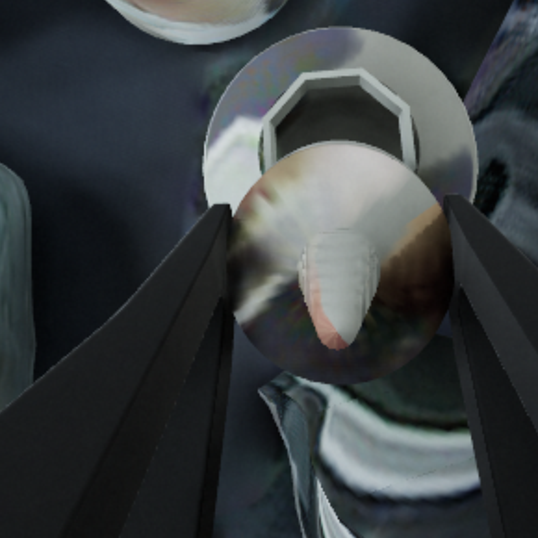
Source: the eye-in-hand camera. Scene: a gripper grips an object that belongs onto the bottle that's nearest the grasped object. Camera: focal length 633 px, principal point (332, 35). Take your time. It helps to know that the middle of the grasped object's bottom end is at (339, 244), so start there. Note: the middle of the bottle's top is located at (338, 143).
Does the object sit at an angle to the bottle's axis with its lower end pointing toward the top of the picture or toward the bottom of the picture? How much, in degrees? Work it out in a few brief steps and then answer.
Lower end at (339, 244)
30 mm back along its center line: (338, 298)
If it were straight, that would be at (338, 253)
The difference has a component of 45.8 px toward the bottom of the picture
At about 8.0 px/mm, that's 45.8 / 8.0 = 5.7 mm
Its rear end leans asin(5.7 / 30) = 11° that way, so its lower end points toward the top of the picture
Answer: 11° up
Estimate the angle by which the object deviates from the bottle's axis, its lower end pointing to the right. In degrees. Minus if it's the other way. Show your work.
Lower end at (339, 244)
30 mm back along its center line: (338, 298)
If it were straight, that would be at (338, 253)
The difference has a component of 0.5 px to the left
At about 7.5 px/mm, that's 0.5 / 7.5 = 0.1 mm
Its rear end leans asin(0.1 / 30) = 0° that way
Answer: 0
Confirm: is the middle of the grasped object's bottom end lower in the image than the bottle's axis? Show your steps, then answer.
Lower end at (339, 244), bottle at (338, 143)
Gap along the axis ≈ 5.4 mm
Pushed straight on, it lands at (339, 243)
Its miss has a component of 99.9 px toward the bottom of the picture
Scale that way ≈ 5.36 px/mm
Offset = 99.9 / 5.36 = 18.6 mm
Answer: Yes
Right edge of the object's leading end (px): (443, 244)
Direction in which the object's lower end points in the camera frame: [0.02, 0.09, 1.00]
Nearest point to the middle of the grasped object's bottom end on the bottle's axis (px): (338, 139)
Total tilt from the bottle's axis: 11°
